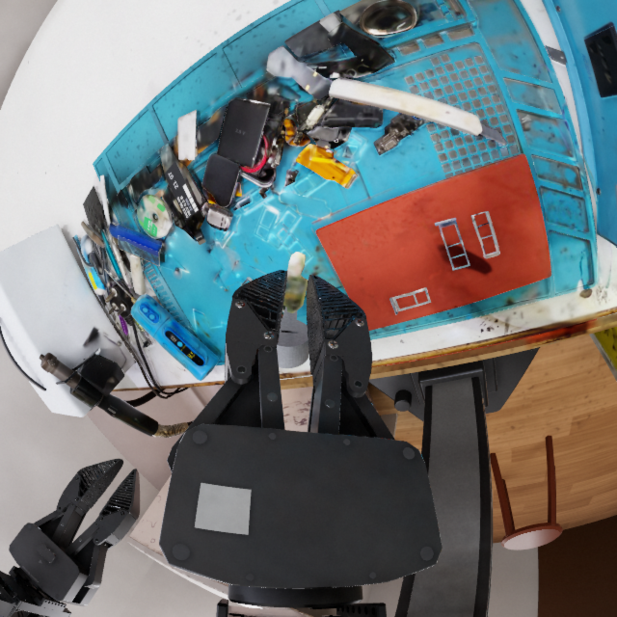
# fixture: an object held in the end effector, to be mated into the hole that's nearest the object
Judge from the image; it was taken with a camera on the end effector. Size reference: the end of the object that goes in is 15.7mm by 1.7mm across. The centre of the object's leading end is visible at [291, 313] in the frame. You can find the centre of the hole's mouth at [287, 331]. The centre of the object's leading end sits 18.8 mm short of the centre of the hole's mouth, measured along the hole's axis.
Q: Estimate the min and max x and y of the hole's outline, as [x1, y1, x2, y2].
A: [276, 329, 298, 333]

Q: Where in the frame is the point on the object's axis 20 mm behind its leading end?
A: [293, 287]

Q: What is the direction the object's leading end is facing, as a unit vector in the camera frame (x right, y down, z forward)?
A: [-0.09, 0.86, 0.50]

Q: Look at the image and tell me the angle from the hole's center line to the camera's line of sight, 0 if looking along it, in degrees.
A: 53

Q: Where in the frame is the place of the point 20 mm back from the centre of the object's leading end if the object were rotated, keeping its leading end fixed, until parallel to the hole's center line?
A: [293, 287]

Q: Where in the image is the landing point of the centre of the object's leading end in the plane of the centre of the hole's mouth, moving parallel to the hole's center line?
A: [290, 334]

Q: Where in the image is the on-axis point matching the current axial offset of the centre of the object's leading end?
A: [288, 310]

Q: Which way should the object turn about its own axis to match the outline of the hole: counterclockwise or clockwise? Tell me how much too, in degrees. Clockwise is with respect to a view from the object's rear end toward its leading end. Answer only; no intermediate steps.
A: 7° clockwise

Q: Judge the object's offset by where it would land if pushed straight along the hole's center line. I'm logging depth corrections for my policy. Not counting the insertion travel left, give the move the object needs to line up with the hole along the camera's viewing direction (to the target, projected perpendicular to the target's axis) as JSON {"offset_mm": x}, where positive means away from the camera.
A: {"offset_mm": 3.4}

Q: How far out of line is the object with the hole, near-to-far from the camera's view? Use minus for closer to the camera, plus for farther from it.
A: -3.4 mm

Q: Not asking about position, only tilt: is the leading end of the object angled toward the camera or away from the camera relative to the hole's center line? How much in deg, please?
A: 3° toward

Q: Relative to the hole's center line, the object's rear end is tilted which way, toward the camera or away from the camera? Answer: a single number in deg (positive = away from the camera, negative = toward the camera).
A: 3
